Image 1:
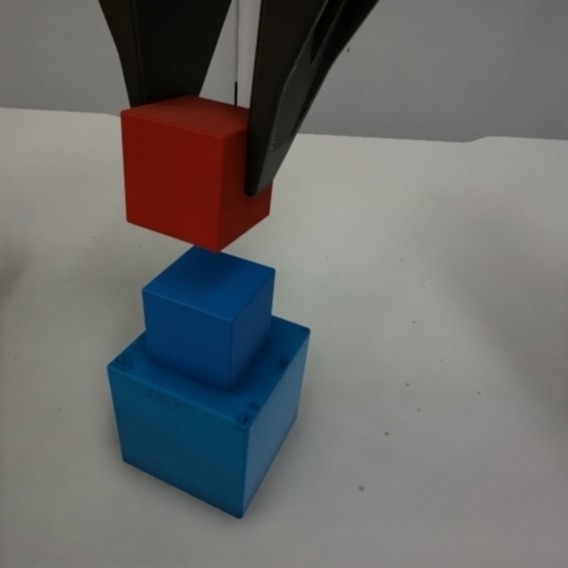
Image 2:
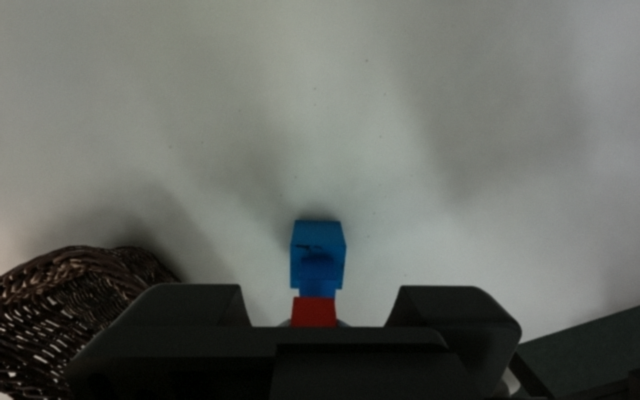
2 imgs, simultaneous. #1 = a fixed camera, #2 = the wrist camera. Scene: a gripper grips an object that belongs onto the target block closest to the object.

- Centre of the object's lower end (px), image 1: [201, 219]
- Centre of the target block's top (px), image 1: [211, 277]
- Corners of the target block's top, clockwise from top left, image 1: [139, 288], [195, 242], [277, 267], [232, 320]
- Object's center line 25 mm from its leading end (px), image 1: [204, 128]
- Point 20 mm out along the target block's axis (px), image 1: [211, 217]
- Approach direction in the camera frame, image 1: [-0.08, 0.82, 0.57]
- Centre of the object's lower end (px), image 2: [312, 313]
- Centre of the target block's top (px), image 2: [317, 294]
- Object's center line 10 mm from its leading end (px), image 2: [312, 324]
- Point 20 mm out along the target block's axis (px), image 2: [317, 315]
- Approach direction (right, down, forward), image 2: [-0.02, -0.35, 0.94]
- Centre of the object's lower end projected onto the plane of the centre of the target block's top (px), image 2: [313, 293]
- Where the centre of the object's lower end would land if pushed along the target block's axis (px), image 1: [202, 273]

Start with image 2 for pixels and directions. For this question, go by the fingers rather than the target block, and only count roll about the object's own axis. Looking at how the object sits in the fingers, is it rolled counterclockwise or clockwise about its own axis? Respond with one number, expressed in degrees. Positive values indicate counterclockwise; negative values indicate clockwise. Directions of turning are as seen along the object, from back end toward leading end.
-2

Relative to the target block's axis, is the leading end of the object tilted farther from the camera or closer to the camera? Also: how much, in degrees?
Farther, 4 degrees

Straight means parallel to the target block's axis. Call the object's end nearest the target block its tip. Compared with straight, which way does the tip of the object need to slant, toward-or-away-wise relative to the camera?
Toward the camera

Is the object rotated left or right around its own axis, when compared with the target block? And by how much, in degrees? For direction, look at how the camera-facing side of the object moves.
Right, 2 degrees

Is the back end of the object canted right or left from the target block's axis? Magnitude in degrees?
Right, 1 degree
